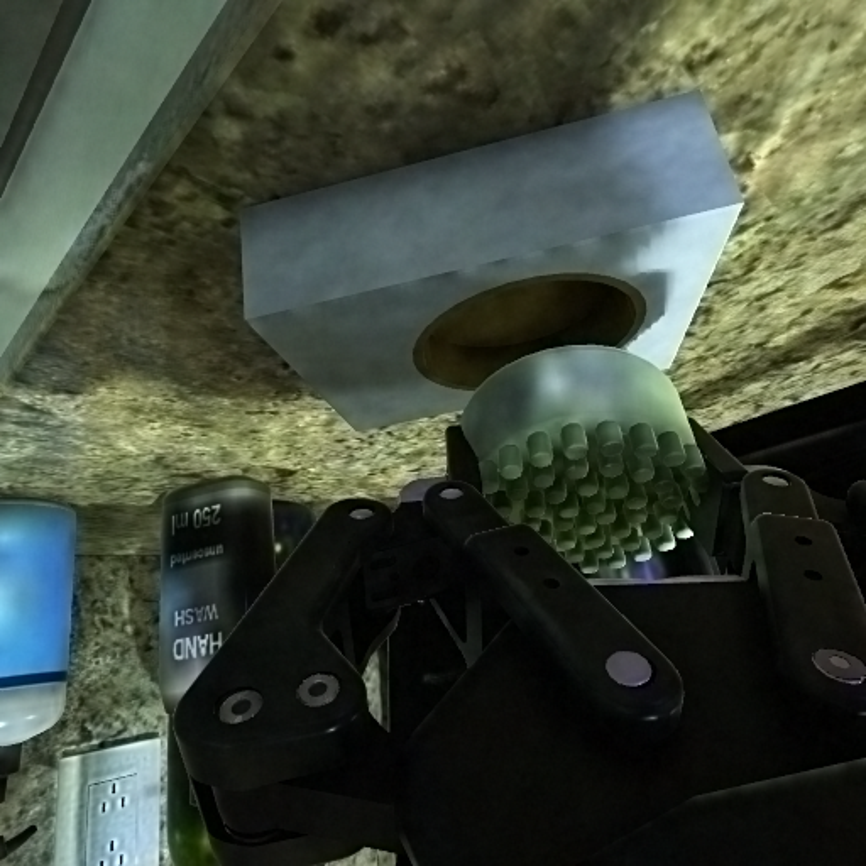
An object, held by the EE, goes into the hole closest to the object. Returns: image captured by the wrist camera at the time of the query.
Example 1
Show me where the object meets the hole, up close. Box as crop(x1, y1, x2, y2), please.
crop(290, 170, 800, 680)
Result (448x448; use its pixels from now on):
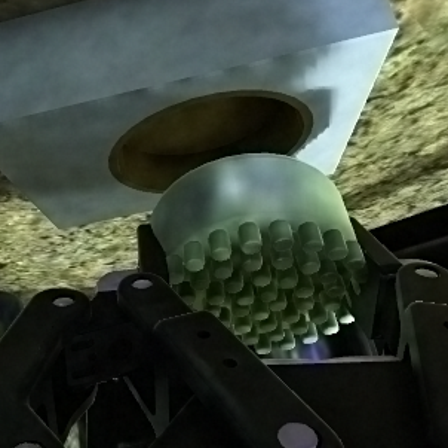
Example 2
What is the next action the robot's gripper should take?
Tilt the object's tail end 20 degrees away from the camera, pivoting on its leading end. Move the object 5.4 mm left and 5.8 mm toward the camera. Then push it straight in.
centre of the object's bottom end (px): (240, 215)
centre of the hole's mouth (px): (209, 150)
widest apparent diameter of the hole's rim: 191 px
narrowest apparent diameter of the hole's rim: 85 px
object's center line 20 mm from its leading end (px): (250, 266)
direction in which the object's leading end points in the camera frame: [-0.01, -0.78, 0.63]
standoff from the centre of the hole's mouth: 22.8 mm
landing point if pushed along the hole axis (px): (226, 154)
